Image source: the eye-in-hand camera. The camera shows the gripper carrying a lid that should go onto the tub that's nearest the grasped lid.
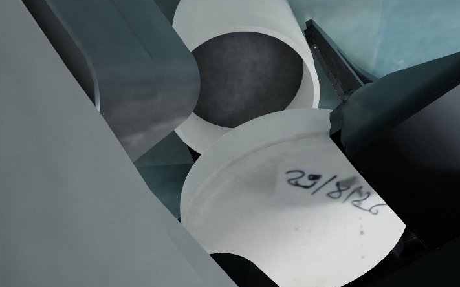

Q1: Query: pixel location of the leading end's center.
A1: (288, 194)
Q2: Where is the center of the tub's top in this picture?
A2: (242, 99)
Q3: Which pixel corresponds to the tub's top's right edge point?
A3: (319, 85)
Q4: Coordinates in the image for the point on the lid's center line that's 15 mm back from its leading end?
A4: (301, 234)
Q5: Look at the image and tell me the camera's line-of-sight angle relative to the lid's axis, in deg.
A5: 47°
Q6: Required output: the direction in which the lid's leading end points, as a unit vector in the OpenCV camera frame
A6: [-0.15, -0.62, 0.77]
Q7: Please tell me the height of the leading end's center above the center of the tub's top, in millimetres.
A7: 39.9 mm
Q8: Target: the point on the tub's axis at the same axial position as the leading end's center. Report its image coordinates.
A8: (251, 167)
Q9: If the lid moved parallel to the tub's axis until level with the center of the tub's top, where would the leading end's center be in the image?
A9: (272, 124)
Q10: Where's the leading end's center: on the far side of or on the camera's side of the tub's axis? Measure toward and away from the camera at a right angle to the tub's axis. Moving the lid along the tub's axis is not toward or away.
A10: Far side
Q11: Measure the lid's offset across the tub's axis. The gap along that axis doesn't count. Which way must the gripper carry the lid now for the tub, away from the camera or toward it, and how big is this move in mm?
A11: Toward the camera, 11.9 mm.
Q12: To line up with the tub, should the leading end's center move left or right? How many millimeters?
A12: Left, 8.7 mm
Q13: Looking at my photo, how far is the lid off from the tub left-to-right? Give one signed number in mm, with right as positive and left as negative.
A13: +8.7 mm
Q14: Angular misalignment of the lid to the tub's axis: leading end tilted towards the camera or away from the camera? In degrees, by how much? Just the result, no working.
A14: Towards, 7°
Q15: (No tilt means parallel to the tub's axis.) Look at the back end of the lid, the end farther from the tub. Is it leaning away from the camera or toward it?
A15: Away
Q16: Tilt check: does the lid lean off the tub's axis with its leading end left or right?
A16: Left
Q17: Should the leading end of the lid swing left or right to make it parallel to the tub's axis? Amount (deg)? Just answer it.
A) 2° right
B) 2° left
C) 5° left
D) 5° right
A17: D
